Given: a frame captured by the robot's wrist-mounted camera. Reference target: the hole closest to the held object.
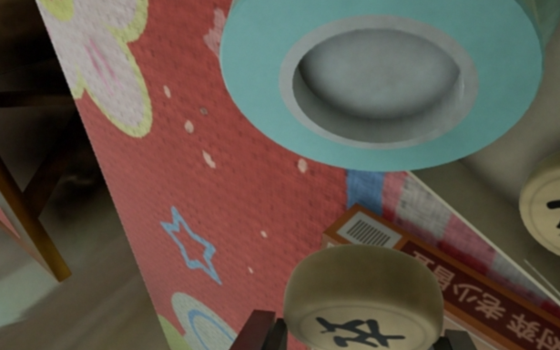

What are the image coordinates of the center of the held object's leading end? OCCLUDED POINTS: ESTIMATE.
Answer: (364,278)

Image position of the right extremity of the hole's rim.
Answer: (462,99)

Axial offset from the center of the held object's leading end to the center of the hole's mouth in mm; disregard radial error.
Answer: 27.7 mm

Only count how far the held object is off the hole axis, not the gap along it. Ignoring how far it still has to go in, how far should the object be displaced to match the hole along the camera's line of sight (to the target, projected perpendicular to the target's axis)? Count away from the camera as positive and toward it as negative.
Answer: -20.4 mm

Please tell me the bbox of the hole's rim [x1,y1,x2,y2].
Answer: [292, 28, 463, 143]

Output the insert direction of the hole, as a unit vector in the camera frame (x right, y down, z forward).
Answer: [0.08, -0.87, 0.49]

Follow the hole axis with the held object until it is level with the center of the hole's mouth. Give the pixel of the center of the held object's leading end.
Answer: (371,155)

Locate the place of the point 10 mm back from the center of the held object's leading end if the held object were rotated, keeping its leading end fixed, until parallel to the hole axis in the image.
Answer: (361,333)

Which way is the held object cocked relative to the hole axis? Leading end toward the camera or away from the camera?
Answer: Away

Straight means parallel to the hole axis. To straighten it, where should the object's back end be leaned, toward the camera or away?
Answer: It should be leaned away from the camera.

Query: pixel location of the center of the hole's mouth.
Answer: (376,95)

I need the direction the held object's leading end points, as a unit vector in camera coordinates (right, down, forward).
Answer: [0.09, -0.74, 0.67]

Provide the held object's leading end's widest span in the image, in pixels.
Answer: 142 px

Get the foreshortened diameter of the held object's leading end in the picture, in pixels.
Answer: 70 px

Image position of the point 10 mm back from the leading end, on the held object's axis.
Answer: (361,329)
